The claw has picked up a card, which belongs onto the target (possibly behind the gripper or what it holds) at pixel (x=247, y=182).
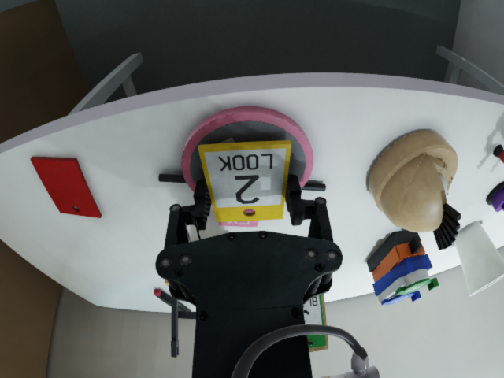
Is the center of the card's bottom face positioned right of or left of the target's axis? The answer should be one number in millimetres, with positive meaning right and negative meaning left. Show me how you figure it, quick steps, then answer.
Leading end at (247, 185), target at (247, 182)
Gap along the axis ≈ 8.4 mm
Pushed straight on, it lands at (246, 177)
Its miss has a component of 0.1 px left
Scale that way ≈ 1.37 px/mm
Offset = 0.1 / 1.37 = 0.1 mm
=> -0.1
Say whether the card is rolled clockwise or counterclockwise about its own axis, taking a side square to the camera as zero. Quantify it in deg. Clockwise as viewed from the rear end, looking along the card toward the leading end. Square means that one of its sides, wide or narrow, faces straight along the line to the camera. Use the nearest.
counterclockwise, 1°
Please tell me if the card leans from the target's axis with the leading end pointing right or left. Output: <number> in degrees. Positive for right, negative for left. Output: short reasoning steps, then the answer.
Leading end at (247, 185)
10 mm back along its center line: (247, 196)
If it were straight, that would be at (247, 196)
The difference has a component of 0.3 px left
At about 1.5 px/mm, that's 0.3 / 1.5 = 0.2 mm
Its rear end leans asin(0.2 / 10) = 1° that way, so its leading end points right
=> +1
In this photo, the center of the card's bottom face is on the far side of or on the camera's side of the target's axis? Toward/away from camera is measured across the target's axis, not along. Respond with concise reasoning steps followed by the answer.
Leading end at (247, 185), target at (247, 182)
Gap along the axis ≈ 8.4 mm
Pushed straight on, it lands at (246, 177)
Its miss has a component of 5.8 px towards the camera
Scale that way ≈ 0.96 px/mm
Offset = 5.8 / 0.96 = 6.0 mm
=> camera's side
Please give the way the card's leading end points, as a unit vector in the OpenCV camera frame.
[-0.04, -0.75, 0.66]
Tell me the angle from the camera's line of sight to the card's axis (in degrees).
48°
